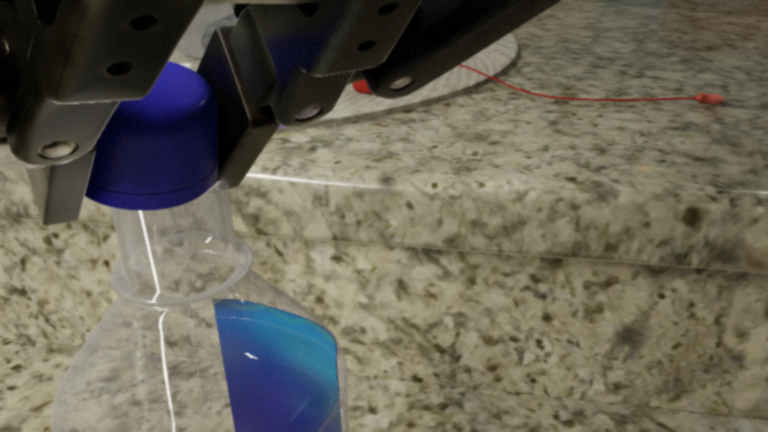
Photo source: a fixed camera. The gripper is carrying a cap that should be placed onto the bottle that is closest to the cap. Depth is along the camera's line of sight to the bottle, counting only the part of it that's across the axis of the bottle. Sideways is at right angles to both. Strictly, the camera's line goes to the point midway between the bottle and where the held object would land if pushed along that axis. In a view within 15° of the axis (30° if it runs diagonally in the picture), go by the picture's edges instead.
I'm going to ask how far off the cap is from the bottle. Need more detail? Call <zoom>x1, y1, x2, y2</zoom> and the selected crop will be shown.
<zoom>0, 20, 290, 310</zoom>
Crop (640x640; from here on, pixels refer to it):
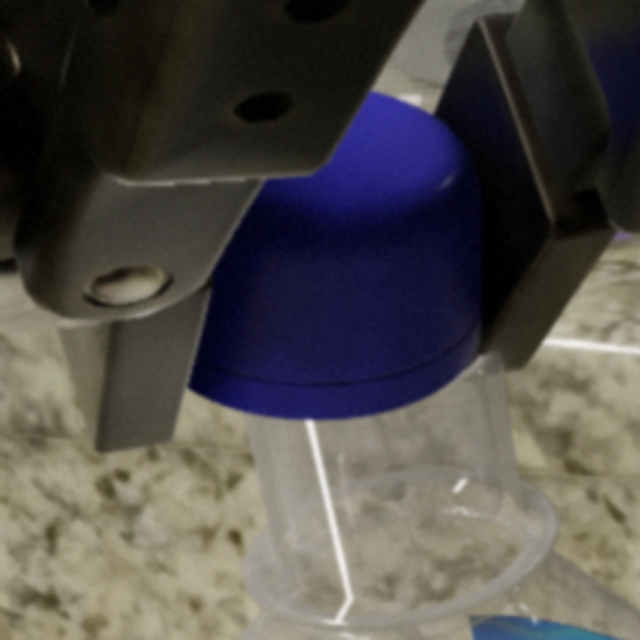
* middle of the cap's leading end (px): (320, 328)
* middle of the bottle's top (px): (370, 359)
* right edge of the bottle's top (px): (499, 338)
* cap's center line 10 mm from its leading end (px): (317, 238)
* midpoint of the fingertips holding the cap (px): (293, 317)
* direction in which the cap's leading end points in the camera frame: [-0.18, 0.79, 0.59]
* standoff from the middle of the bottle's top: 4.7 mm
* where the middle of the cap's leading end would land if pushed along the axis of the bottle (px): (329, 372)

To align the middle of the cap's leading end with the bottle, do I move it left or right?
right

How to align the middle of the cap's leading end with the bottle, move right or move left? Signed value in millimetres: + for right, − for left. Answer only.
4.0

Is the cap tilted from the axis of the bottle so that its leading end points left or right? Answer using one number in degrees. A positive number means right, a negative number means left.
-8

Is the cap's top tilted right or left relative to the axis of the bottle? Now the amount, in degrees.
8° right

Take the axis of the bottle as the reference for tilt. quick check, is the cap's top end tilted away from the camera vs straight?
no

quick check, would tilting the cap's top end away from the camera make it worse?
no
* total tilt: 16°
